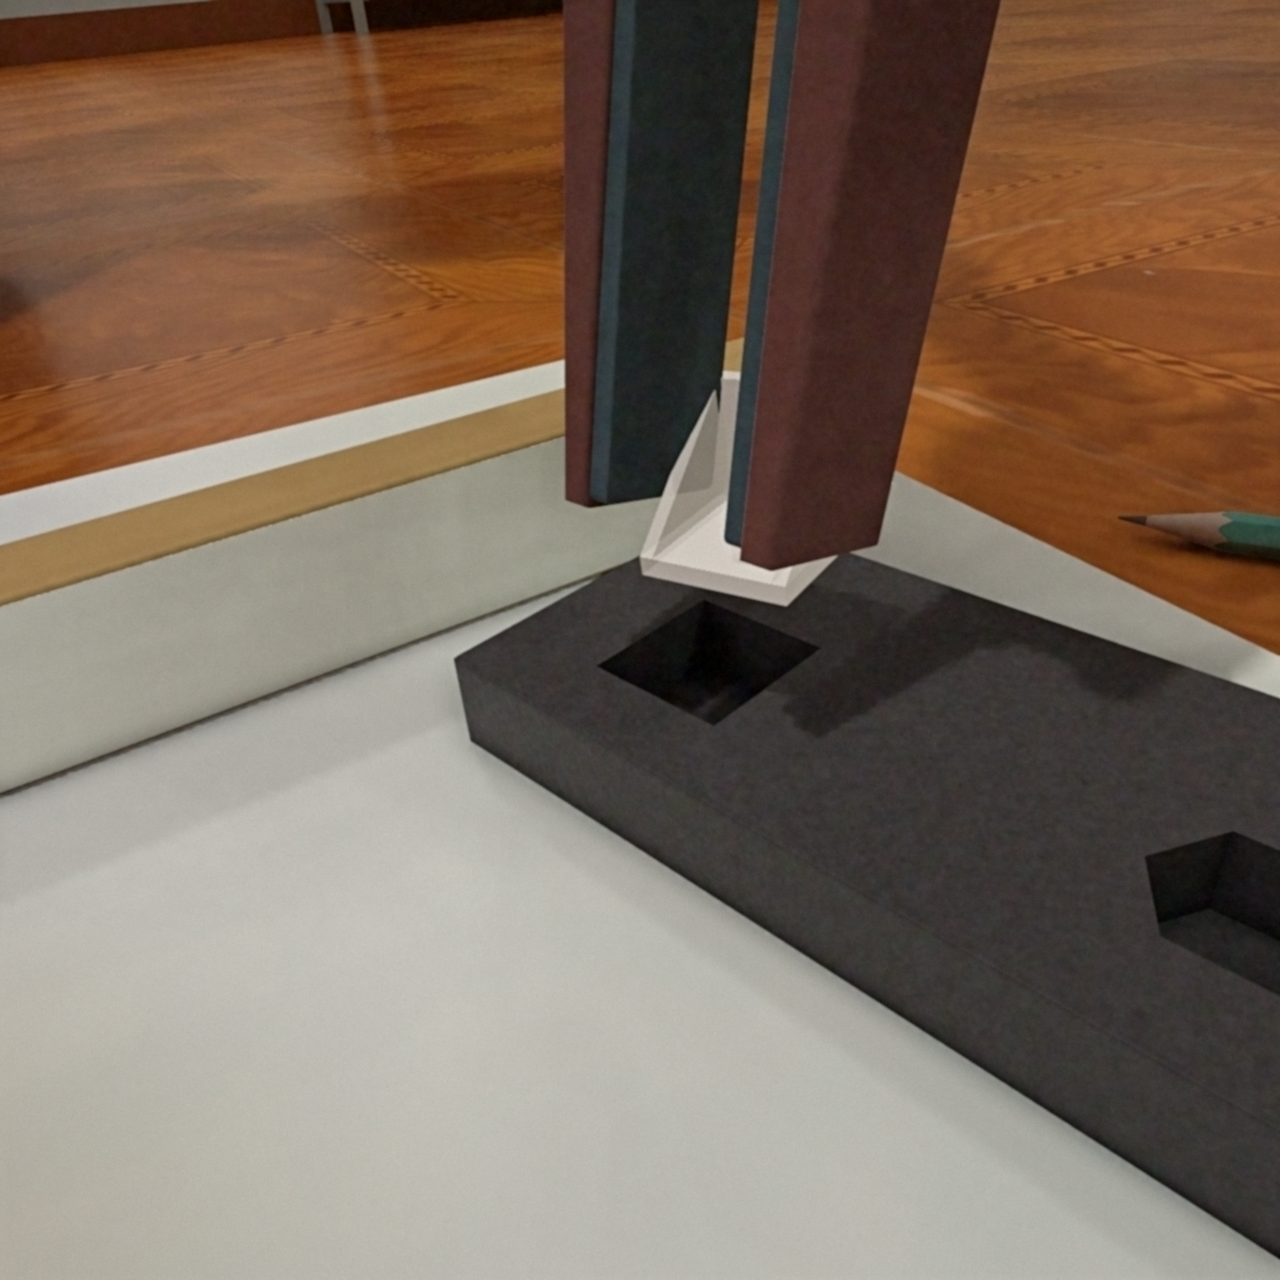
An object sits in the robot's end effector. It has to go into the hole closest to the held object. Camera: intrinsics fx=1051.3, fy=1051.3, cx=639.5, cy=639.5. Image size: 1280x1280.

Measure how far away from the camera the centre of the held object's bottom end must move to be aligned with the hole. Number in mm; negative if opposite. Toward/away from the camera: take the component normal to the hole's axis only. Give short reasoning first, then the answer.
Lower end at (756, 550), hole at (708, 657)
Gap along the axis ≈ 16.6 mm
Pushed straight in, it lands at (757, 655)
Its miss has a component of 0.1 px towards the camera
Scale that way ≈ 4.01 px/mm
Offset = 0.1 / 4.01 = 0.0 mm
=> 0.0
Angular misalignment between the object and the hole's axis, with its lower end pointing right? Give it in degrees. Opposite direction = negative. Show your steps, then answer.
Lower end at (756, 550)
10 mm back along its center line: (749, 479)
If it were straight, that would be at (755, 479)
The difference has a component of 5.3 px left
At about 8.04 px/mm, that's 5.3 / 8.04 = 0.7 mm
Its tail end leans asin(0.7 / 10) = 4° that way, so its lower end points right
=> 4
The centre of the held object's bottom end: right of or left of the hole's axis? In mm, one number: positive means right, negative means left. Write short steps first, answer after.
Lower end at (756, 550), hole at (708, 657)
Gap along the axis ≈ 16.6 mm
Pushed straight in, it lands at (757, 655)
Its miss has a component of 49.5 px right
Scale that way ≈ 7.22 px/mm
Offset = 49.5 / 7.22 = 6.9 mm
=> 6.9
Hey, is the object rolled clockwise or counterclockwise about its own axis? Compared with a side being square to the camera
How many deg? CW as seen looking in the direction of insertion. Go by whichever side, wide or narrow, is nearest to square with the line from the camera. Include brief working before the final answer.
Across its lower end, its midline runs from (689, 537) to (829, 563)
Square to the camera, that would run from (676, 558) to (837, 541)
So it's rolled about 33° clockwise
=> 33° clockwise
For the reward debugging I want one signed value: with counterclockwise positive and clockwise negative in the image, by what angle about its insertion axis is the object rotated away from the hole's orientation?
9°
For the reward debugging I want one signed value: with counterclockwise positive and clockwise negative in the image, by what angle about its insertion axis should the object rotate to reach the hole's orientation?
-9°
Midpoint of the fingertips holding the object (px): (718, 498)
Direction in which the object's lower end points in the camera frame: [0.14, 0.84, 0.52]
